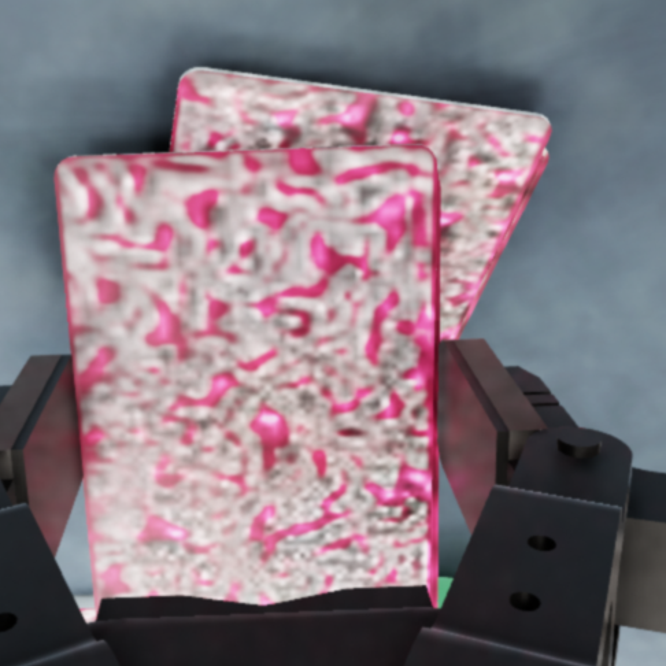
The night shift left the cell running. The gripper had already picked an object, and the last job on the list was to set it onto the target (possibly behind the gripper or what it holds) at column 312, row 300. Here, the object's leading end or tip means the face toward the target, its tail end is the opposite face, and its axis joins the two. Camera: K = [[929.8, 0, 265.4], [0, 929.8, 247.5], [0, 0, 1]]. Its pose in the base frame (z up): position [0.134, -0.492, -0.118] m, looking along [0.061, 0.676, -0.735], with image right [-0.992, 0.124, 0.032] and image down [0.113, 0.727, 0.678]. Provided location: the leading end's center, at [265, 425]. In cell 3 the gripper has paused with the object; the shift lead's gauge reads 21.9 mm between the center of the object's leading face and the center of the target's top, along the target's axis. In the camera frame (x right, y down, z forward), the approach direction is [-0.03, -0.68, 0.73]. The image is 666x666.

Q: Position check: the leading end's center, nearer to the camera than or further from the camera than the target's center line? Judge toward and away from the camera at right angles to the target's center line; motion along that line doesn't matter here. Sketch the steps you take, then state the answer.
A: Leading end at [265, 425], target at [312, 300]
Gap along the axis ≈ 21.9 mm
Pushed straight on, it lands at [261, 330]
Its miss has a component of 26.8 px further from the camera
Scale that way ≈ 3.7 px/mm
Offset = 26.8 / 3.7 = 7.2 mm
Answer: further
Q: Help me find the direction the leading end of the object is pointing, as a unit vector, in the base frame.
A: [0.05, 0.45, -0.89]
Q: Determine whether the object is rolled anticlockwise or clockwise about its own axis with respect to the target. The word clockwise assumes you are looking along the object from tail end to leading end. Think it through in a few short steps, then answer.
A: Across its leading end, its midline runs from [91, 434] to [438, 417]
Matched to the target, that would run from [92, 399] to [433, 452]
So it's rolled about 13° anticlockwise
Answer: anticlockwise
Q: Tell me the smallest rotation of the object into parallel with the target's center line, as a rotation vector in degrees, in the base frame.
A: [-27, 3, 0]
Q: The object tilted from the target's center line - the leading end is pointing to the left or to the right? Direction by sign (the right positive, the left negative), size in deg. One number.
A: -1
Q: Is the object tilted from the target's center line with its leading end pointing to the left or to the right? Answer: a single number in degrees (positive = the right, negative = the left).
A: -1
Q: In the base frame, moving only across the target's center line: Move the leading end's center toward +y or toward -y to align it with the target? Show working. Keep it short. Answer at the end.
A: Move to the right ≈ 9.7 mm, along [-1.00, 0.06, 0.00]
Move further from the camera ≈ -7.2 mm, along [0.06, 1.00, 0.00]
y: 9.7 × 0.06 + -7.2 × 1.0 = -6.6 mm
Answer: -y
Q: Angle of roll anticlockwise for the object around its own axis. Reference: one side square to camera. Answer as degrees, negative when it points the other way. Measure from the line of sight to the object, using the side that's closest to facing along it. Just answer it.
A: 1
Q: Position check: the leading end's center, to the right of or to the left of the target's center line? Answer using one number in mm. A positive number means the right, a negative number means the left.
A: -9.7
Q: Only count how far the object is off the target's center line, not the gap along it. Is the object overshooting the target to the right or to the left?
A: left
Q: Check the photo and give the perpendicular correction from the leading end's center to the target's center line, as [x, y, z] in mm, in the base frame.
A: [-10.2, -6.6, 0.0]
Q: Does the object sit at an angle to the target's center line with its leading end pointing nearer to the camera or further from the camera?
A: further
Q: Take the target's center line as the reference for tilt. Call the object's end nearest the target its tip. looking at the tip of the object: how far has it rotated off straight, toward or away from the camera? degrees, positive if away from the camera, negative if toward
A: +27°
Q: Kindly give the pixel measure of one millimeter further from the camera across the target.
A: 3.8
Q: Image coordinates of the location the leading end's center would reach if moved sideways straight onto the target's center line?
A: [321, 395]
